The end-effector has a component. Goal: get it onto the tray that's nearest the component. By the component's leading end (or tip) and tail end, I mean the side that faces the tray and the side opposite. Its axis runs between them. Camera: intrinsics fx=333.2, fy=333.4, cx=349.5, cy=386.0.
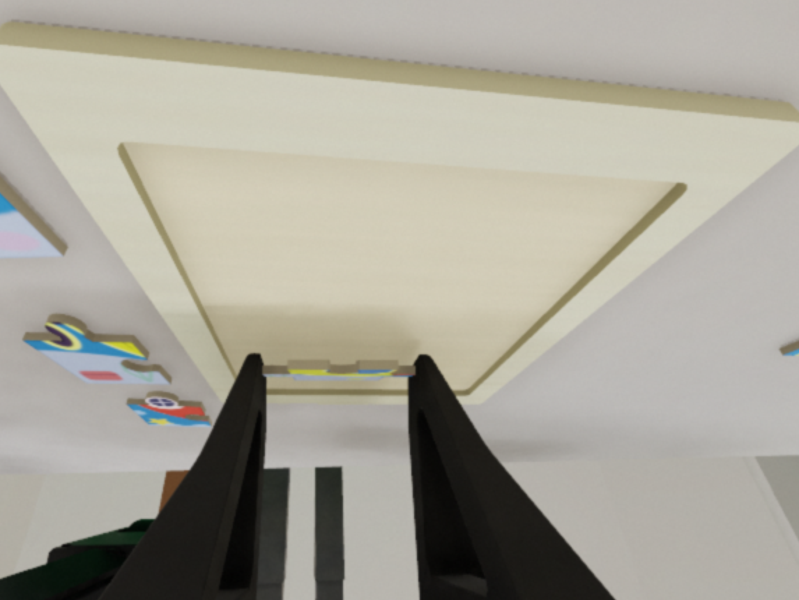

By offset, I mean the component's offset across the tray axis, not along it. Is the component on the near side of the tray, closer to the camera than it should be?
No

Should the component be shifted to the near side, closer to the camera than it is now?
Yes

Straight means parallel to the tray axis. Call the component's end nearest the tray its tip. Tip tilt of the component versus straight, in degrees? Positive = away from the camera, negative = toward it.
-20°

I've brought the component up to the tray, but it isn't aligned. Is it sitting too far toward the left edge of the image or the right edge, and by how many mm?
The left edge, 11 mm

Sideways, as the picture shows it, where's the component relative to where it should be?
Too far left

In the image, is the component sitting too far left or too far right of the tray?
Left

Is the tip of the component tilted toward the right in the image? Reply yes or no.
yes
